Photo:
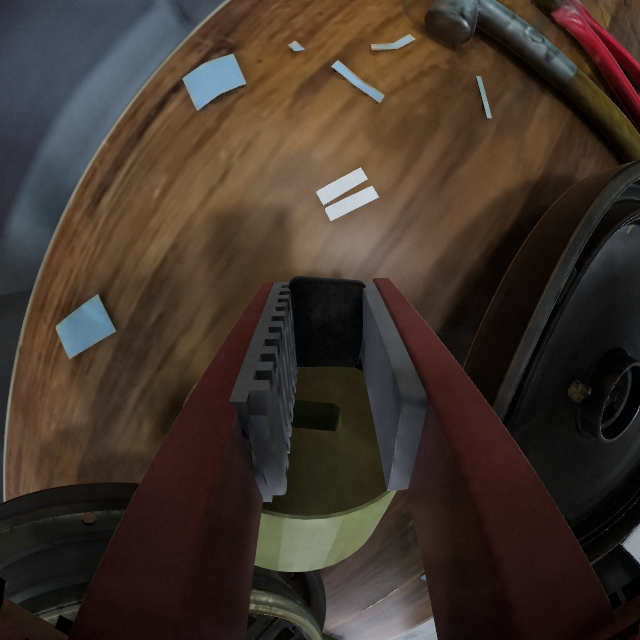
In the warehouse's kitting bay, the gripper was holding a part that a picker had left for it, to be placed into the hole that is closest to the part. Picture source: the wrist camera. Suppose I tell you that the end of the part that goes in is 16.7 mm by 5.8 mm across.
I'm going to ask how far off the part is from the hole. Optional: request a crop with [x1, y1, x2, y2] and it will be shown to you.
[240, 270, 480, 510]
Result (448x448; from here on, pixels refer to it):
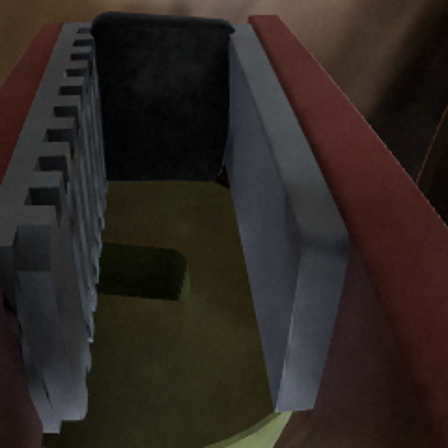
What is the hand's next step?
Tilt the part's rear end 5.6° right, pivoting on its leading end. Move the part 4.2 mm left and 3.1 mm to the near side. Then push it straight in.
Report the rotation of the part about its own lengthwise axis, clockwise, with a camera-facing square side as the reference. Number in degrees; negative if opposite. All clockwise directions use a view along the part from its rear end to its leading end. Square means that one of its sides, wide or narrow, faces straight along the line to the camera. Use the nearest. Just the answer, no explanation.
-2.9
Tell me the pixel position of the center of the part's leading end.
(158, 178)
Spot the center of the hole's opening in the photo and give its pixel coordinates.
(111, 267)
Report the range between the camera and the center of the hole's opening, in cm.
8.2 cm
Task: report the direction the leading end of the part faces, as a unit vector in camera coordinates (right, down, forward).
[-0.04, 0.90, 0.43]
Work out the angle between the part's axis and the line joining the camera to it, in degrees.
56.6
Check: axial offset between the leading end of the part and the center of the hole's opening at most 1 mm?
no
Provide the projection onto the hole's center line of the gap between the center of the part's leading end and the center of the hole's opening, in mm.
13.8
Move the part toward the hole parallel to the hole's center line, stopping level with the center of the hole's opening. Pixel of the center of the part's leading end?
(144, 258)
